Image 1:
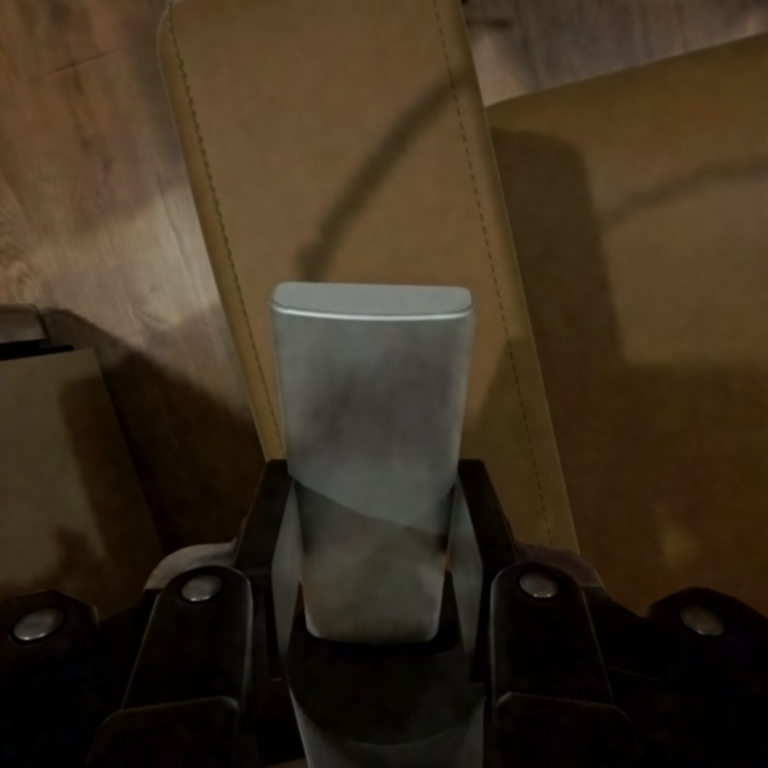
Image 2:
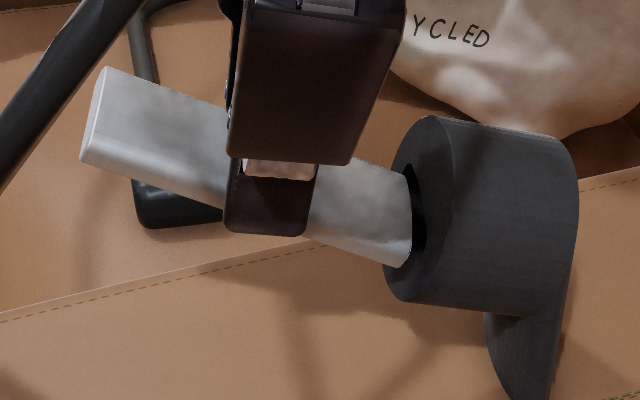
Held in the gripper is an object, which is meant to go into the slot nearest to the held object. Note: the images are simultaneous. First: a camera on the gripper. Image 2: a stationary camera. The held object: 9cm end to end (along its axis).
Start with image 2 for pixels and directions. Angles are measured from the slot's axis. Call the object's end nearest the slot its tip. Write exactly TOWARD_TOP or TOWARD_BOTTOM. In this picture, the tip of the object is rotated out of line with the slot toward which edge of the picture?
TOWARD_BOTTOM
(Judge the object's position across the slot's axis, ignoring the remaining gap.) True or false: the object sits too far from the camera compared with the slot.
False
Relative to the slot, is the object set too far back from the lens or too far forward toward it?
Too far forward toward the lens, 3.1 mm.
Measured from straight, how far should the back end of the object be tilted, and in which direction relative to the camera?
1.9°, away from the camera
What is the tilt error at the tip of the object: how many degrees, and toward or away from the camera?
1.9° away from the camera
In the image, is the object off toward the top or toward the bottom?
Bottom
